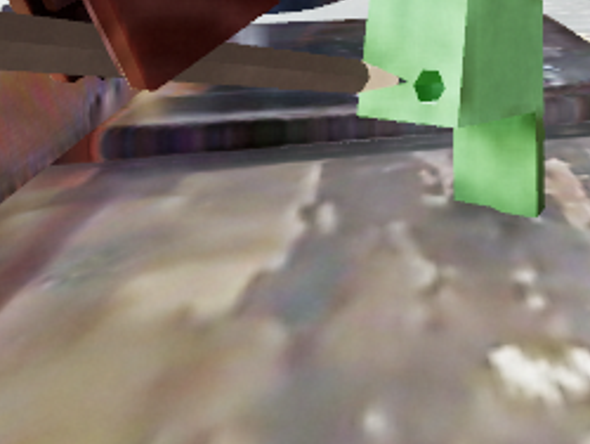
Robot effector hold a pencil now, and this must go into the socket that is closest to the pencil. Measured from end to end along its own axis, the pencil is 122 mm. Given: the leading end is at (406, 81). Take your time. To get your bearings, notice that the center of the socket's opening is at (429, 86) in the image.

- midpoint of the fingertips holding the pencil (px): (170, 33)
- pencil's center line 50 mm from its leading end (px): (208, 61)
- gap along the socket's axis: 6.0 mm
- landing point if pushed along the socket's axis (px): (420, 80)
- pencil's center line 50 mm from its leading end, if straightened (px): (223, 92)

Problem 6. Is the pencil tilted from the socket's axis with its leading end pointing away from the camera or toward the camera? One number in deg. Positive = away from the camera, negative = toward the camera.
-4

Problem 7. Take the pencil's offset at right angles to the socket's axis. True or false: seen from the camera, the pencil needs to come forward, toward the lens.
True

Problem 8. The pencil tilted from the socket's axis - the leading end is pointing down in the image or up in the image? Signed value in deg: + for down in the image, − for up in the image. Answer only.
5
